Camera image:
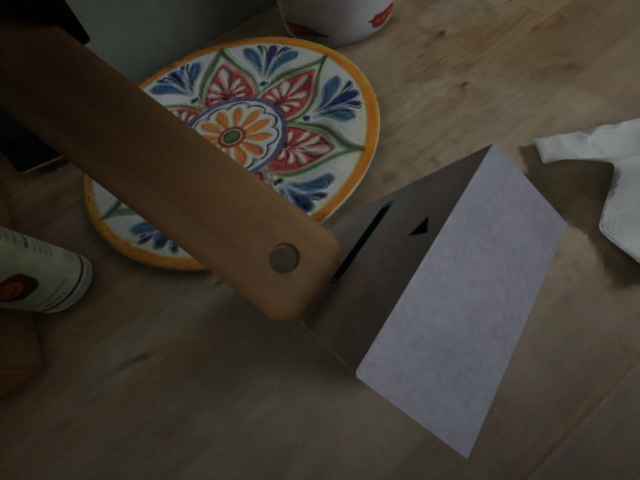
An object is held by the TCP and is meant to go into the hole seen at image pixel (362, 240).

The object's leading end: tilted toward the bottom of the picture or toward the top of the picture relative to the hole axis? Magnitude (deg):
1° up

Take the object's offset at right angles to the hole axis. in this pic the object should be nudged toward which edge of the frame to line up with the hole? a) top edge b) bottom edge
a

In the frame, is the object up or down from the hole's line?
It's down from the line in the frame.

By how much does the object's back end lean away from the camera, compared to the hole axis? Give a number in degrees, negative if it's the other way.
3

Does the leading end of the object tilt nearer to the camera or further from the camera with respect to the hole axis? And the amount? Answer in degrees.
3° nearer

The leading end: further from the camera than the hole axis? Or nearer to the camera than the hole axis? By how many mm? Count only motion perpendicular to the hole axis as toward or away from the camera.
5.9 mm nearer

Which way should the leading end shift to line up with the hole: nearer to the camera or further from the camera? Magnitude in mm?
5.9 mm further

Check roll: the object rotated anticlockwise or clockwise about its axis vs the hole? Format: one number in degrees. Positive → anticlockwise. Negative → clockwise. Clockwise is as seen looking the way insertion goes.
1
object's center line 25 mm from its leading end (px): (253, 235)
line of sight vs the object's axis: 75°
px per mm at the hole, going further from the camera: 1.0
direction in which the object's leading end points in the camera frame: [0.77, 0.62, 0.13]
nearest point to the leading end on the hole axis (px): (357, 236)
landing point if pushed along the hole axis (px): (326, 292)
